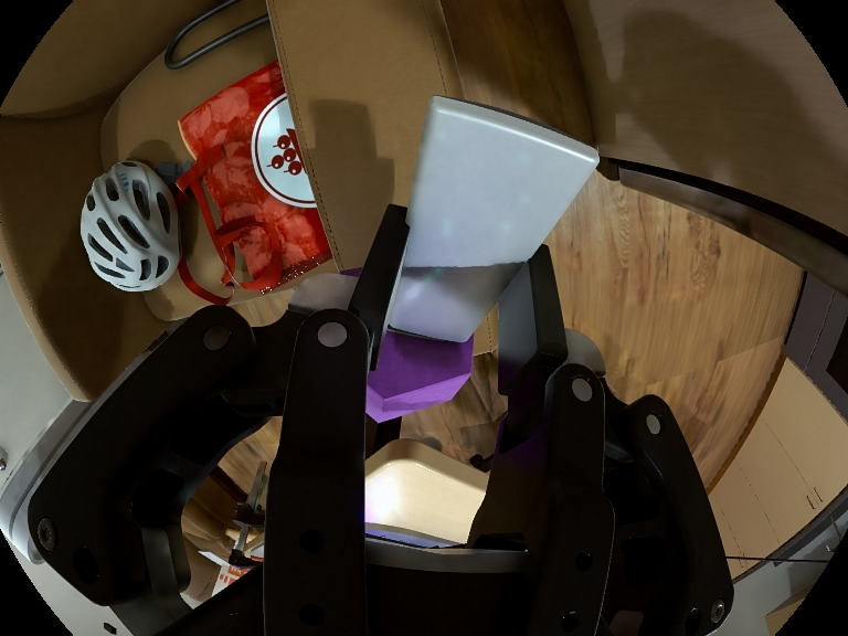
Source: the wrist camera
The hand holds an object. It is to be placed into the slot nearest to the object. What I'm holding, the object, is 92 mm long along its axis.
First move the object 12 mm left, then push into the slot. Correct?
No. Swing the object's rear end 9 degrees away from the camera, pivoting on its leading end. Then make that move, and guide it straight in.
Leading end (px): (428, 328)
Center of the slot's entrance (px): (401, 318)
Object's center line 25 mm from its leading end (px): (441, 299)
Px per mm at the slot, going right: 2.5
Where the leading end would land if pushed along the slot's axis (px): (428, 329)
